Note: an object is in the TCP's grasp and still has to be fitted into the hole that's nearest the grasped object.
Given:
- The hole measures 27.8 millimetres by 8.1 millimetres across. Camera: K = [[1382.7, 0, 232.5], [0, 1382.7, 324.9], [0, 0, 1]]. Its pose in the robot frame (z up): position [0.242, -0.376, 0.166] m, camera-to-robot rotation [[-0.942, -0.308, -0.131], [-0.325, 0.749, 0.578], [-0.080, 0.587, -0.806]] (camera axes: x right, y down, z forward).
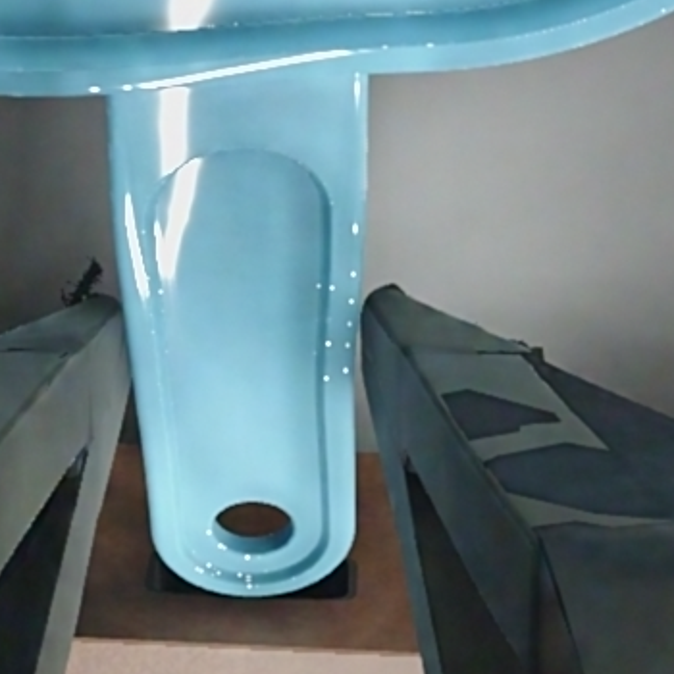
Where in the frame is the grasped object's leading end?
[252, 579]

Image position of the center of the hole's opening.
[251, 575]

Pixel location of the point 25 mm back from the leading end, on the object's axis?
[251, 463]

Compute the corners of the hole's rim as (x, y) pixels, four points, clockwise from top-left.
[158, 551], [349, 559], [348, 601], [151, 592]

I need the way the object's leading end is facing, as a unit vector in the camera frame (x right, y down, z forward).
[0.02, 0.72, 0.70]

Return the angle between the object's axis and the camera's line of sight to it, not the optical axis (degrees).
35 degrees

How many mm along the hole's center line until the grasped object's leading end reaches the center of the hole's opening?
4 mm

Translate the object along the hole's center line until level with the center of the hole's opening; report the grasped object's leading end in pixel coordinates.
[253, 596]

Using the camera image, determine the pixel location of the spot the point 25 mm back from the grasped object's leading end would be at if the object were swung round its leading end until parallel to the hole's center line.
[248, 443]

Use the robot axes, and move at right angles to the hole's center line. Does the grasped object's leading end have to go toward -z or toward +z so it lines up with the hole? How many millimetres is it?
-z, 4 mm

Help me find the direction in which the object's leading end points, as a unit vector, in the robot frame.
[-0.33, 0.93, -0.14]

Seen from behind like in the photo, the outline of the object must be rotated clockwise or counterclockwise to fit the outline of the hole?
clockwise

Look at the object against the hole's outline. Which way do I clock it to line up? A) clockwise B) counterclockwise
A

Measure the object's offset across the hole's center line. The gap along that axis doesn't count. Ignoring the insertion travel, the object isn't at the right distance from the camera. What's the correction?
Move it farther from the camera.

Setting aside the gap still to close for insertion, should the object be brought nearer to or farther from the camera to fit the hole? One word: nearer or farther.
farther

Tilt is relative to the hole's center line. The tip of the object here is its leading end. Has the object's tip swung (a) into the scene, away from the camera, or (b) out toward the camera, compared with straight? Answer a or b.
a

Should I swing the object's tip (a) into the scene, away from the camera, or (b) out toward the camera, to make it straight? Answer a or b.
b
